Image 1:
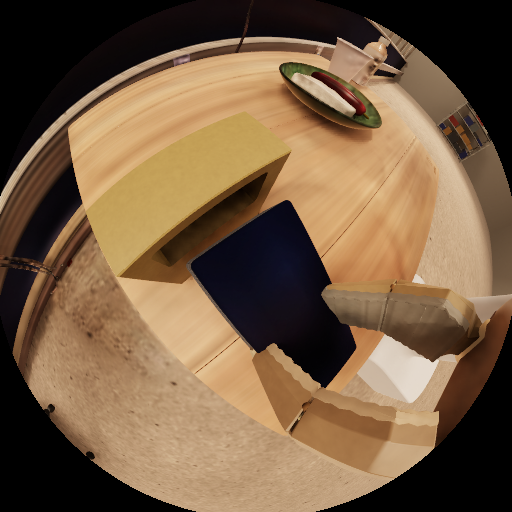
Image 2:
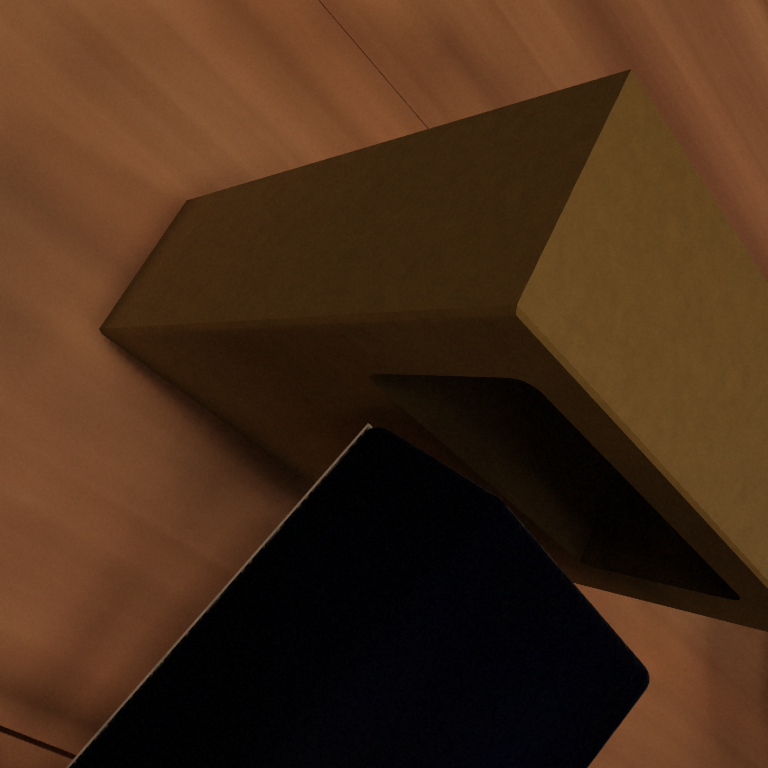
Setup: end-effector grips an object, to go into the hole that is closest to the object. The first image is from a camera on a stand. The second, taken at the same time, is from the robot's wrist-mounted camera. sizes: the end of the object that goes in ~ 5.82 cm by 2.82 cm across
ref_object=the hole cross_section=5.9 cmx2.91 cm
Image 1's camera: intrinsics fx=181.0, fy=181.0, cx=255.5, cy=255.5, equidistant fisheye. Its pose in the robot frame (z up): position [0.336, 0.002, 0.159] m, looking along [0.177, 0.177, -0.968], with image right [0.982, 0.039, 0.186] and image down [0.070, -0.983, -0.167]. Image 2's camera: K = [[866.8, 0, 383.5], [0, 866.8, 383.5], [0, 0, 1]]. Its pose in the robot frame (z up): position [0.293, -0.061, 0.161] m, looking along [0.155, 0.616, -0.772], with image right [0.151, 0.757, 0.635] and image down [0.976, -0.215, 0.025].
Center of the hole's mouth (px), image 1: (213, 221)
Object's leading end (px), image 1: (235, 229)
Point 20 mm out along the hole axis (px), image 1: (242, 255)
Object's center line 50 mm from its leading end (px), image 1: (283, 306)
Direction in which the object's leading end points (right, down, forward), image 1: [-0.51, -0.82, -0.24]
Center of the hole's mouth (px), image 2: (561, 492)
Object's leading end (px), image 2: (526, 553)
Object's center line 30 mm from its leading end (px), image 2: (396, 715)
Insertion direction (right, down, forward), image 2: [0.44, -0.83, 0.34]
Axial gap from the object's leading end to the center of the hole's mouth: 8 mm
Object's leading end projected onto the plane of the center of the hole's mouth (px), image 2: (545, 509)
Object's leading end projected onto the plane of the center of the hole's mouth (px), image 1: (225, 218)
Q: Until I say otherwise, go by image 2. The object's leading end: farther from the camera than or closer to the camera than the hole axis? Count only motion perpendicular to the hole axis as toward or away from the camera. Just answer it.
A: Farther
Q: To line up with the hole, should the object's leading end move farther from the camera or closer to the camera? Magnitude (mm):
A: Closer, 11 mm
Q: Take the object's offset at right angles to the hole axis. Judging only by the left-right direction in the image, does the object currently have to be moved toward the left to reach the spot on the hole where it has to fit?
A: No
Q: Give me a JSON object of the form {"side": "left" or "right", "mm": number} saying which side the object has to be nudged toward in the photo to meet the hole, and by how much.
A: {"side": "right", "mm": 1}
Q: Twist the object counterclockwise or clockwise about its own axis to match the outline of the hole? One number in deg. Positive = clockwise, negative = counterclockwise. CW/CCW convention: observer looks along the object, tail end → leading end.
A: -8
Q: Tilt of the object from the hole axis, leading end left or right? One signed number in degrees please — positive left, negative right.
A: -15
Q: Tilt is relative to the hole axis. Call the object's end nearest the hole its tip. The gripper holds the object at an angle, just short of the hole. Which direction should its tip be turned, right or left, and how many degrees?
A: Left, 15 degrees
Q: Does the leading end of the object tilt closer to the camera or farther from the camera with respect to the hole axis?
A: Closer
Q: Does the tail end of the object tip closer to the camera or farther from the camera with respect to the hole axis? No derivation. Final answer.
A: Farther
